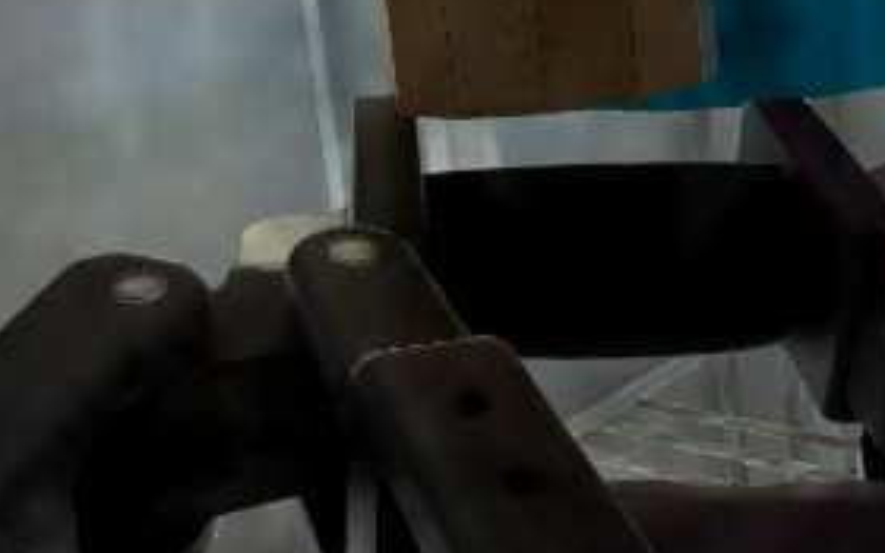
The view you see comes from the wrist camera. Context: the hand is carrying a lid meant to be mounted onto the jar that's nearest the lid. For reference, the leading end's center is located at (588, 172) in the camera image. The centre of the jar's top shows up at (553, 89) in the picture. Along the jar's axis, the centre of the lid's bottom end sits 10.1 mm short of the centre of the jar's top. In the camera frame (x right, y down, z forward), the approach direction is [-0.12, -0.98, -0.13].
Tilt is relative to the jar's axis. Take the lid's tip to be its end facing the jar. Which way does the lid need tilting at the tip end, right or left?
Left
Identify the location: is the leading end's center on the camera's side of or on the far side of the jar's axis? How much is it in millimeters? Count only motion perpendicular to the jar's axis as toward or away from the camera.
Unclear from this view: probably between 2.0 mm to the camera's side and 9.0 mm to the far side. I'd look again from closer, or from another side.
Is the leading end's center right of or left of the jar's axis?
right
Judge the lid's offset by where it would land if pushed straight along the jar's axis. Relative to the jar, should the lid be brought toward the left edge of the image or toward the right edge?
It should be brought toward the left edge.
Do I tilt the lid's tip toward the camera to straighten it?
Yes.
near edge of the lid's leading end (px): (593, 163)
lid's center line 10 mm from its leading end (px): (592, 259)
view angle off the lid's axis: 88°
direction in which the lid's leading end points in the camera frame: [-0.03, -0.99, 0.11]
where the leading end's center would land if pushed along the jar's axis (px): (579, 87)
